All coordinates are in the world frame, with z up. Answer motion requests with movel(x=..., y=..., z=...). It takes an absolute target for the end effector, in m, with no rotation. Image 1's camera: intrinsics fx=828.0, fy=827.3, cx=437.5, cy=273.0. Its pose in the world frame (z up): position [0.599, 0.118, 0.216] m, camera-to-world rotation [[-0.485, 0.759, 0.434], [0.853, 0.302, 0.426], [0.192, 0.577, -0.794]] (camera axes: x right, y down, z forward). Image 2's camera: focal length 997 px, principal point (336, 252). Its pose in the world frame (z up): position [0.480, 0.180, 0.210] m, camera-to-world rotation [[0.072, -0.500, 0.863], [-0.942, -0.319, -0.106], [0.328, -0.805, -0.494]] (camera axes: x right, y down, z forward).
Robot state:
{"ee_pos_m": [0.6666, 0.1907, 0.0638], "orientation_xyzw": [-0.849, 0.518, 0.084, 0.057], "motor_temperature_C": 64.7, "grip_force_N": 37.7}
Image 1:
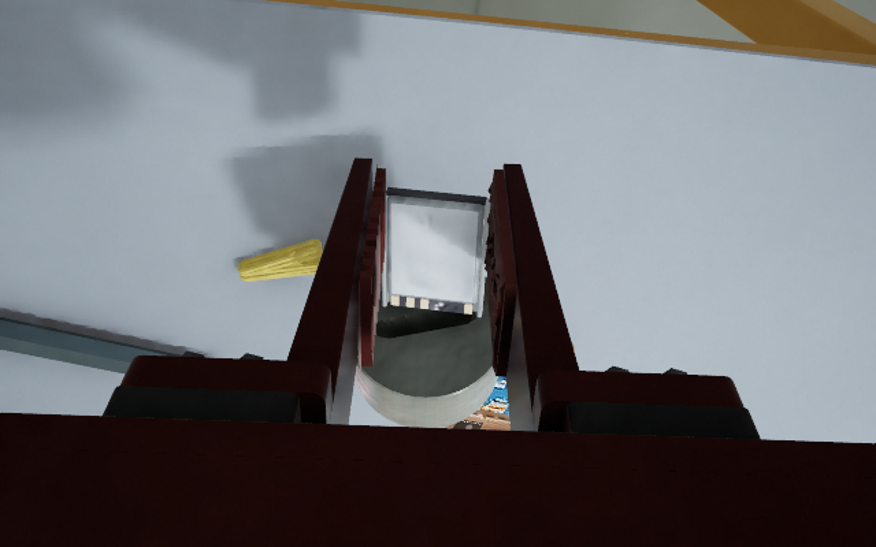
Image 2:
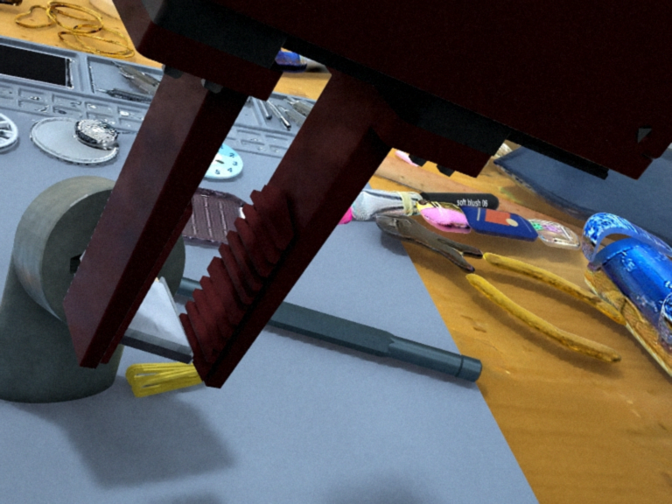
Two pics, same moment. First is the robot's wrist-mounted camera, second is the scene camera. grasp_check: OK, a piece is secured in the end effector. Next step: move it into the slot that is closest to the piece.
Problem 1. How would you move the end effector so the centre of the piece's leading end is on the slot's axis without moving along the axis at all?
movel(x=0.6672, y=0.1894, z=0.0633)
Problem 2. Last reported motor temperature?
64.7 C
